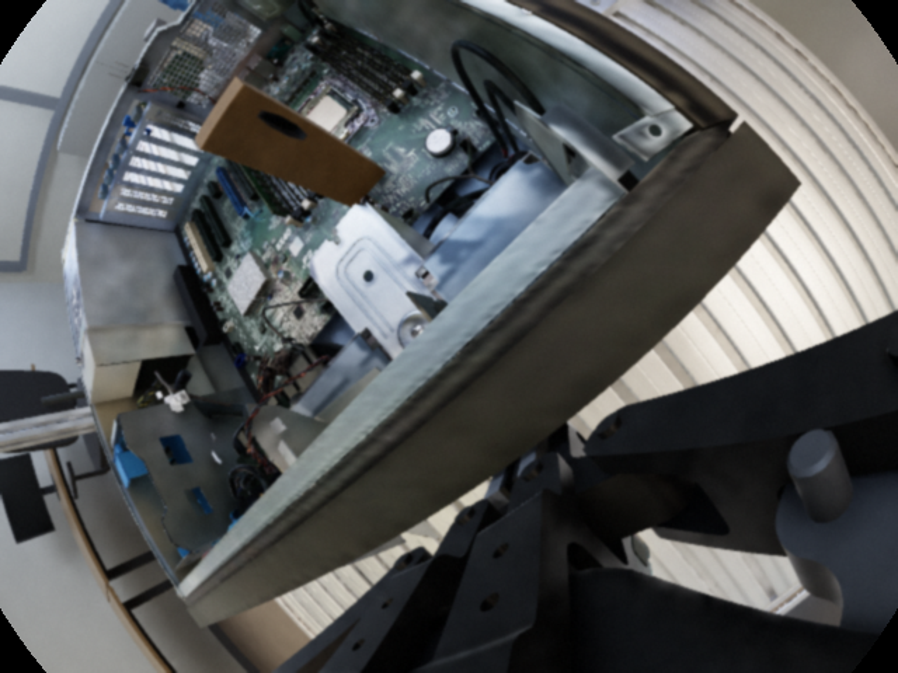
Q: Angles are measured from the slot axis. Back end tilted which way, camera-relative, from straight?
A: Toward the camera.

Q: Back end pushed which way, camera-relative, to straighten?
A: Away from the camera.

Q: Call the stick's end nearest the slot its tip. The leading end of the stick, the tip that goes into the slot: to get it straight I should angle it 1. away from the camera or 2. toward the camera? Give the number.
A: 2

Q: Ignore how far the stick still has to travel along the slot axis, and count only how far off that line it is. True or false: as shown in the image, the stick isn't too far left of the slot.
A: False

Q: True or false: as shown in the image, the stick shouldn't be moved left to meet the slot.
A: True
